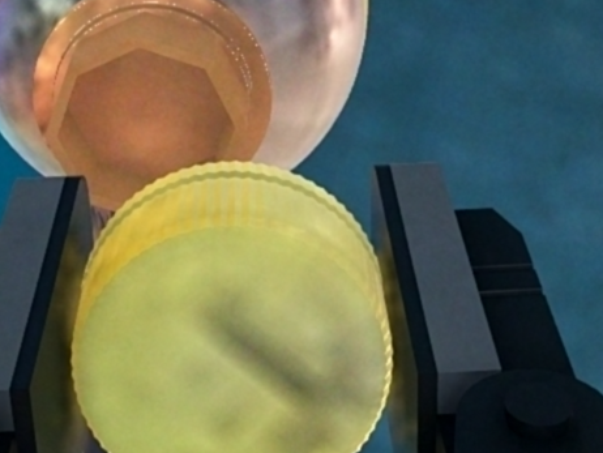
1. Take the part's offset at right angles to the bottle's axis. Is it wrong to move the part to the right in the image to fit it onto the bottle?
Yes

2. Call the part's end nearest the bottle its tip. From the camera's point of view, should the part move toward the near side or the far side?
Toward the near side.

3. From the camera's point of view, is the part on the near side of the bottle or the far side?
The far side.

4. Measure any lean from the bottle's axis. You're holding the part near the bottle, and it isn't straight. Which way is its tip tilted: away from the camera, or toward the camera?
away

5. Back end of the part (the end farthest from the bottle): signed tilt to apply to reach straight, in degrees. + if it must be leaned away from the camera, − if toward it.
3.0°
